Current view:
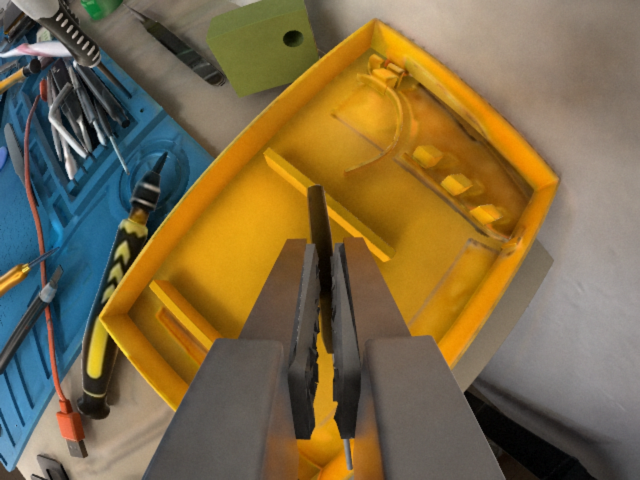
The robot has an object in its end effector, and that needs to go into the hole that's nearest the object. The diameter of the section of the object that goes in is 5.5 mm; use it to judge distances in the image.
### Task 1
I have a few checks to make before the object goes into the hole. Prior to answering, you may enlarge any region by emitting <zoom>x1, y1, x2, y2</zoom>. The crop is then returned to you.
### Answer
<zoom>120, 0, 440, 320</zoom>
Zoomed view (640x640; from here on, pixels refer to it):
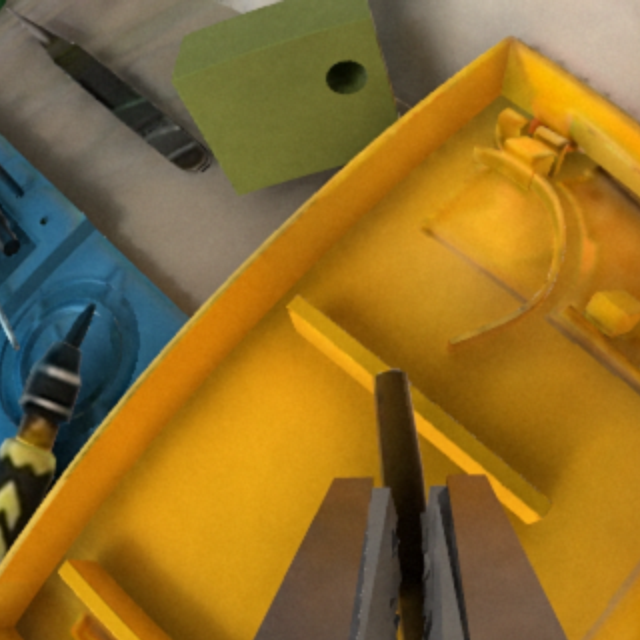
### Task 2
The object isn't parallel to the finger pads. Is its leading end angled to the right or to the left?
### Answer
left
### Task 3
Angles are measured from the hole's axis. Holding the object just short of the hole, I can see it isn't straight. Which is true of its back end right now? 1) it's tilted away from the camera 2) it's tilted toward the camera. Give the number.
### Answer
1
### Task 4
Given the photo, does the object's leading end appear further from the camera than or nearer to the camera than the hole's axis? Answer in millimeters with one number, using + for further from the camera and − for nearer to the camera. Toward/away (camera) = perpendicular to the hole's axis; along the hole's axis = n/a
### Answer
+1.9
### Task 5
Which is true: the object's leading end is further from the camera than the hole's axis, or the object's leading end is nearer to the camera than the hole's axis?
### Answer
further
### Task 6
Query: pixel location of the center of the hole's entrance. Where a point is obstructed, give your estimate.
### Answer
[346, 77]
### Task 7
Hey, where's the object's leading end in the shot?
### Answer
[389, 374]
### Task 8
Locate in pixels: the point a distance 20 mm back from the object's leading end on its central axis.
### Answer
[408, 525]
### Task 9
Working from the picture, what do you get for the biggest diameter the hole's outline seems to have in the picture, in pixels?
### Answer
43
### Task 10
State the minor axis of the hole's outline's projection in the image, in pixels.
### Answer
34
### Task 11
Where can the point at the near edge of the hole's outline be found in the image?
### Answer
[344, 60]
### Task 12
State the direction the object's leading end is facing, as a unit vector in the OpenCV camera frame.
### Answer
[-0.12, -0.98, 0.17]
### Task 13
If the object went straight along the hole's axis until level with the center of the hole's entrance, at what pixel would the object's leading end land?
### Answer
[349, 85]
